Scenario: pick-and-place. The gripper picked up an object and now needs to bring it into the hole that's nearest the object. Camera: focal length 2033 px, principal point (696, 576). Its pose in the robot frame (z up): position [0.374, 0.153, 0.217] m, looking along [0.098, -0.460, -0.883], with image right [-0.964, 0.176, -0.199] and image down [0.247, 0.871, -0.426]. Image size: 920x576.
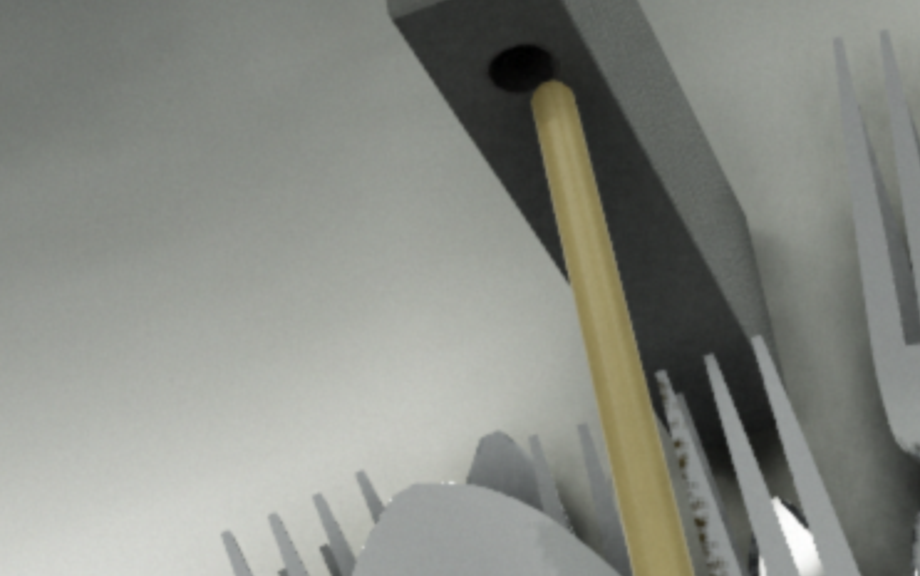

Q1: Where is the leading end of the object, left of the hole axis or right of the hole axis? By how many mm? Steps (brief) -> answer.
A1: Leading end at (550, 89), hole at (522, 69)
Gap along the axis ≈ 1.5 mm
Pushed straight in, it lands at (547, 76)
Its miss has a component of 23.9 px right
Scale that way ≈ 10.8 px/mm
Offset = 23.9 / 10.8 = 2.2 mm
Final answer: 2.2 mm right
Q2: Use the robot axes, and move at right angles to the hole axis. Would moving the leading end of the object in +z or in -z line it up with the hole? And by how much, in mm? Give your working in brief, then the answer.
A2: Move right ≈ -2.2 mm, along [-0.99, 0.00, -0.15]
Move away from the camera ≈ -1.6 mm, along [0.15, 0.00, -0.99]
z: -2.2 × -0.15 + -1.6 × -0.99 = 1.9 mm
Final answer: 1.9 mm +z
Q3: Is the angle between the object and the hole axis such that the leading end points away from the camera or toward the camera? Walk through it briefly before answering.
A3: If it were straight, the object would be seen about 49° from end-on
It's seen about 57° from end-on
Its tail end leans 57 - 49 = 8° away from the camera, so its leading end points toward the camera
Final answer: Toward
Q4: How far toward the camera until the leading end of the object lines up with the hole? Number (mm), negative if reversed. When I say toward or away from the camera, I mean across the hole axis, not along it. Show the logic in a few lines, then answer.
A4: Leading end at (550, 89), hole at (522, 69)
Gap along the axis ≈ 1.5 mm
Pushed straight in, it lands at (547, 76)
Its miss has a component of 11.6 px away from the camera
Scale that way ≈ 7.44 px/mm
Offset = 11.6 / 7.44 = 1.6 mm
Final answer: 1.6
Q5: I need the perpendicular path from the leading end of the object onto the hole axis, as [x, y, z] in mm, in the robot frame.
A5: [2.0, 0.0, 1.9]
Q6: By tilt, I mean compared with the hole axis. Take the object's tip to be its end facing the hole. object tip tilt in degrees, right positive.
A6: -2
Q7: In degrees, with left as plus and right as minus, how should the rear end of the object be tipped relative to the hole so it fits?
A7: +2°
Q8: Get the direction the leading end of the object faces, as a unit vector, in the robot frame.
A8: [0.02, -0.99, 0.14]
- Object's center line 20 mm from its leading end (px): (594, 276)
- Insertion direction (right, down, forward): [-0.18, -0.87, 0.46]
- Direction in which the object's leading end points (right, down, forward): [-0.22, -0.92, 0.33]
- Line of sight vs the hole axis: 48°
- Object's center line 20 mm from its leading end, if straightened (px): (582, 261)
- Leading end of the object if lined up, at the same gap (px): (524, 81)
